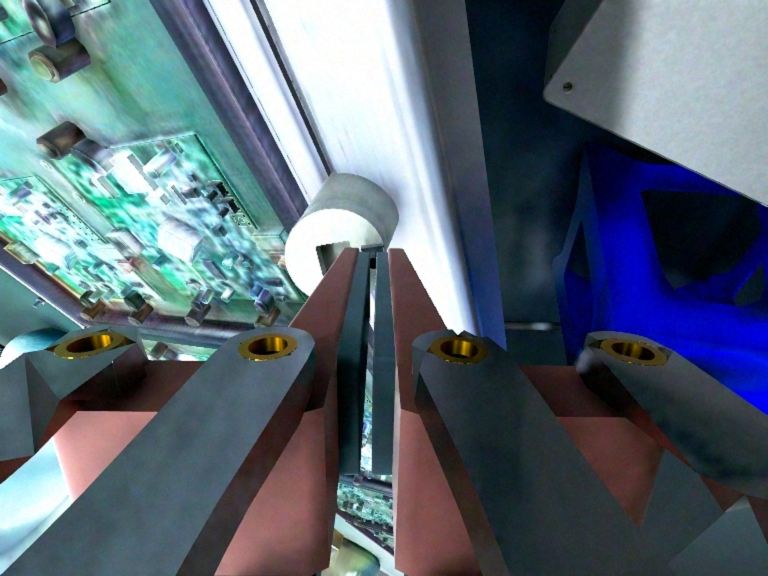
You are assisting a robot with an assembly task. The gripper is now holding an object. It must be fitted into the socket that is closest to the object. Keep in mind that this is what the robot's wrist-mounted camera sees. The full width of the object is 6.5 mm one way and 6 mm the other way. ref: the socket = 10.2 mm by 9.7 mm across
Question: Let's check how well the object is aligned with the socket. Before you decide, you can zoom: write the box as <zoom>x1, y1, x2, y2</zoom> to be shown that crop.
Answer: <zoom>290, 170, 460, 340</zoom>
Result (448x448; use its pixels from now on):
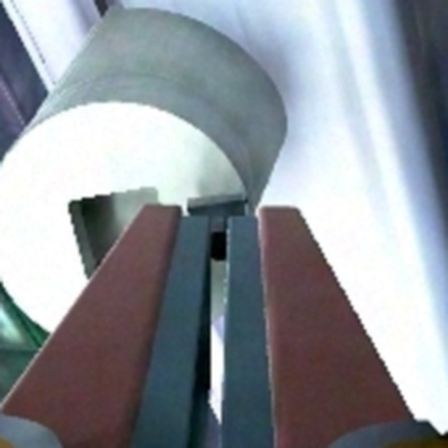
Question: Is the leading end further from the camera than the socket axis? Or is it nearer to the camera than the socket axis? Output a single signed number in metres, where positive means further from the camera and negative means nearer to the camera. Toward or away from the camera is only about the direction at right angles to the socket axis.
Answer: -0.005
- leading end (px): (221, 216)
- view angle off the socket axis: 20.1 degrees
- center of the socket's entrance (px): (120, 234)
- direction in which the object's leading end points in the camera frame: [-0.01, -0.36, 0.93]
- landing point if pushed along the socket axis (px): (221, 213)
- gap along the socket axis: 0.001 m
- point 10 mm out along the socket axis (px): (110, 266)
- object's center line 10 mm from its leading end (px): (219, 244)
